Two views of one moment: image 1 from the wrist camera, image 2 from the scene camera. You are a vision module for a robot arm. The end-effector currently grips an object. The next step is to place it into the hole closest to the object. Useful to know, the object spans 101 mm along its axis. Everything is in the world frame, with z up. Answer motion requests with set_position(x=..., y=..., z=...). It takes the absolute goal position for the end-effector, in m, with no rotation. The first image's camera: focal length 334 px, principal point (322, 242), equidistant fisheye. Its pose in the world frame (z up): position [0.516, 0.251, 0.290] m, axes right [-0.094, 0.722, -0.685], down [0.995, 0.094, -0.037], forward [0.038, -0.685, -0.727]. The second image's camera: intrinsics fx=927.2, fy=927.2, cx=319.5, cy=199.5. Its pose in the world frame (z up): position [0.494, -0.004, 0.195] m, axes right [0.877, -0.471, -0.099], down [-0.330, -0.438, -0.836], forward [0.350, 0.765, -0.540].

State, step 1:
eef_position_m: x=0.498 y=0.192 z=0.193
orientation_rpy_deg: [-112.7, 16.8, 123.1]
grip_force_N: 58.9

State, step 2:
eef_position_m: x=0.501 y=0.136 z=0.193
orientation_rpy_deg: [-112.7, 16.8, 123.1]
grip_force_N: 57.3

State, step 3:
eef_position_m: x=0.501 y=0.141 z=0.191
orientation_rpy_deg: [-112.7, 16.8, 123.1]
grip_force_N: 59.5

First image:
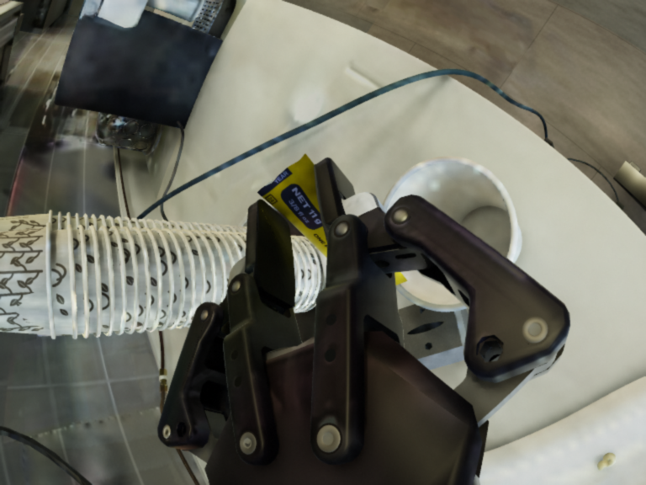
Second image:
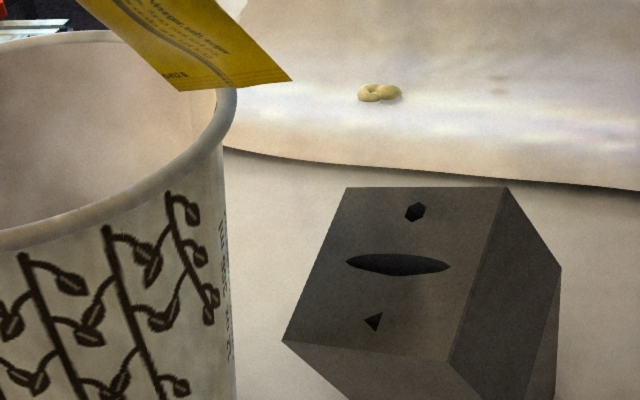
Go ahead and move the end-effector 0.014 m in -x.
set_position(x=0.487, y=0.141, z=0.191)

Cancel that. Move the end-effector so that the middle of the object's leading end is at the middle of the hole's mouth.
set_position(x=0.535, y=0.145, z=0.132)
